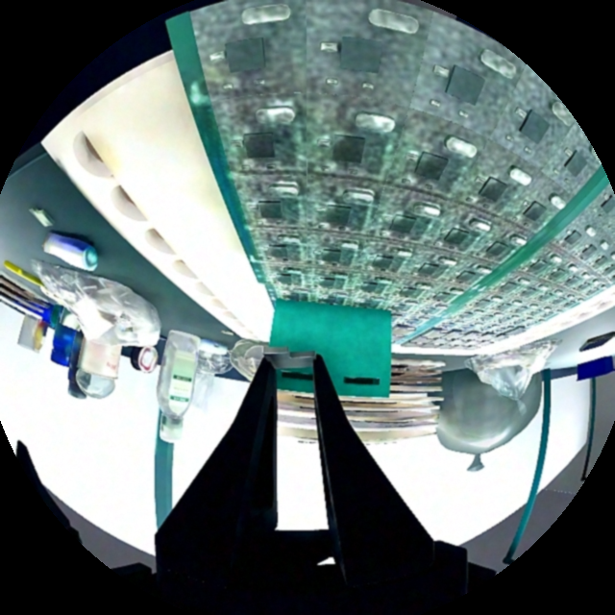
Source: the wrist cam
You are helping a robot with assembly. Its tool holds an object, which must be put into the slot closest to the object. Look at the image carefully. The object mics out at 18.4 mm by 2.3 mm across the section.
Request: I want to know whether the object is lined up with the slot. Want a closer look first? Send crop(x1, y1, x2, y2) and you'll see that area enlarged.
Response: crop(240, 310, 340, 410)
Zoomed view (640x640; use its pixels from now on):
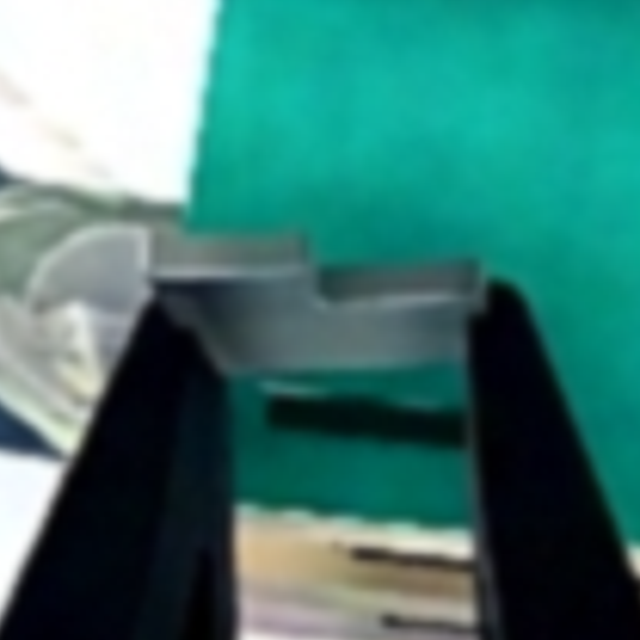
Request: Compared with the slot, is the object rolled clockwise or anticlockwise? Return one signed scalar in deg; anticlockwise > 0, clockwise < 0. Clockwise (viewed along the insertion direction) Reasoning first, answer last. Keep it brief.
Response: Across its leading end, its midline runs from (203, 359) to (482, 345)
Matched to the slot, that would run from (205, 338) to (482, 367)
So it's rolled about 9° anticlockwise
So: 9
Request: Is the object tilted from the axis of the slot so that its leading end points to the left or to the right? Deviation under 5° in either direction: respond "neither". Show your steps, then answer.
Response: Leading end at (342, 353)
20 mm back along its center line: (313, 251)
If it were straight, that would be at (324, 319)
The difference has a component of 13.1 px to the left
At about 19.04 px/mm, that's 13.1 / 19.04 = 0.7 mm
Its back end leans asin(0.7 / 20) = 2° that way, so its leading end points to the right
So: neither
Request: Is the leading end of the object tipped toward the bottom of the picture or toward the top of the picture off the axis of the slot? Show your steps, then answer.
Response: Leading end at (342, 353)
20 mm back along its center line: (313, 251)
If it were straight, that would be at (324, 319)
The difference has a component of 68.7 px toward the top of the picture
At about 18.77 px/mm, that's 68.7 / 18.77 = 3.7 mm
Its back end leans asin(3.7 / 20) = 11° that way, so its leading end points toward the bottom of the picture
So: Down
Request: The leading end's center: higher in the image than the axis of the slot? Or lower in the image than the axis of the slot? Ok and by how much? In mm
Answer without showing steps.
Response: Higher, 3.2 mm
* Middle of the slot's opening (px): (373, 417)
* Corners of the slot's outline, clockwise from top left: (255, 381), (496, 408), (492, 452), (249, 424)
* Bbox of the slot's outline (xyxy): [249, 381, 496, 452]
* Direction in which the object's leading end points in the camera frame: [0.02, 0.51, 0.86]
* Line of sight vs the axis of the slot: 3°
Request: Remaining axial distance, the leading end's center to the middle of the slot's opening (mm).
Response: Unclear from nearly end-on: probably 13 to 26 mm. A look from the side would settle it.
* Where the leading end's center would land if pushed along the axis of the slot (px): (354, 378)
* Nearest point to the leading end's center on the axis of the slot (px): (364, 401)
